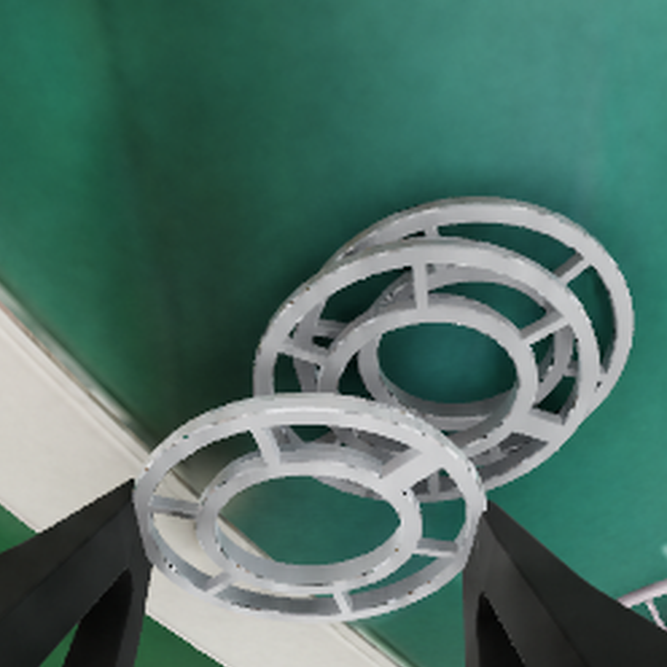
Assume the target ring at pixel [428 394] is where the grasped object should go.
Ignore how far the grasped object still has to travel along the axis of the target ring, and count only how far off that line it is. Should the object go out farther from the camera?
No
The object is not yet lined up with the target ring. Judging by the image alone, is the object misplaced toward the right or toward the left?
Toward the left
